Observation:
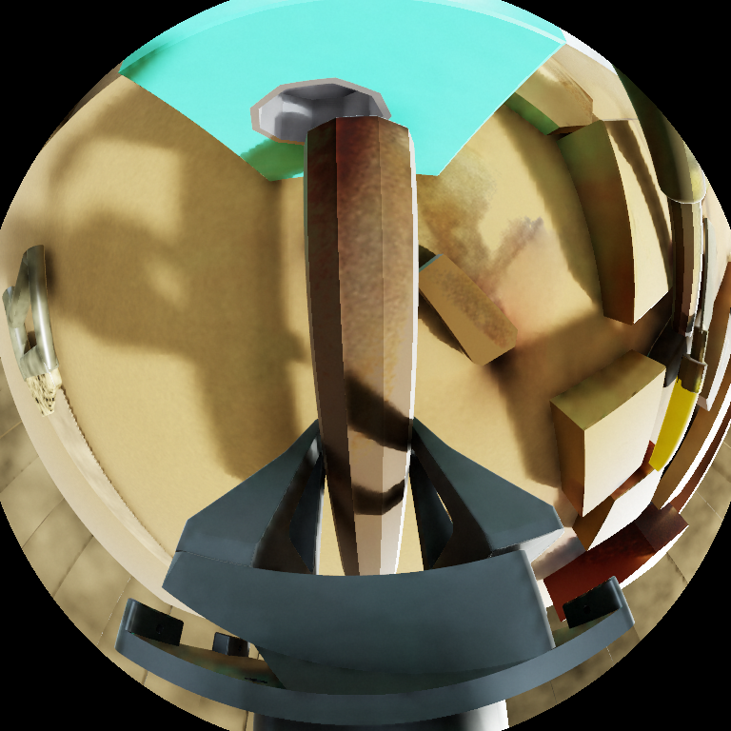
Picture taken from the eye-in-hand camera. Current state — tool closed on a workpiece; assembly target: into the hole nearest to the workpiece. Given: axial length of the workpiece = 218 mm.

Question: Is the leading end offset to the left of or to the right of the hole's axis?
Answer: Right

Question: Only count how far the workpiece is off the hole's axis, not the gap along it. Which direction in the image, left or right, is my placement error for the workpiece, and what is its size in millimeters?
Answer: Right, 11.9 mm

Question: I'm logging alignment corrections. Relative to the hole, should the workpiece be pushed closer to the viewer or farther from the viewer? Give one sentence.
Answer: It should be pushed closer to the viewer.

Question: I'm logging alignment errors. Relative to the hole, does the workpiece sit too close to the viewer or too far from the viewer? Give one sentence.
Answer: It sits too far from the viewer.

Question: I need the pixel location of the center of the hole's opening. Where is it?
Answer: (319, 118)

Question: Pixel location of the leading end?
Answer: (358, 140)

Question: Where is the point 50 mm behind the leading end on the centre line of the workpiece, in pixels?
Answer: (362, 284)

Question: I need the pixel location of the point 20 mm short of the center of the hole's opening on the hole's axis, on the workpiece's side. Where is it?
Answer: (318, 174)

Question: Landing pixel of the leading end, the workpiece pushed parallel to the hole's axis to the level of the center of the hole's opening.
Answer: (358, 131)
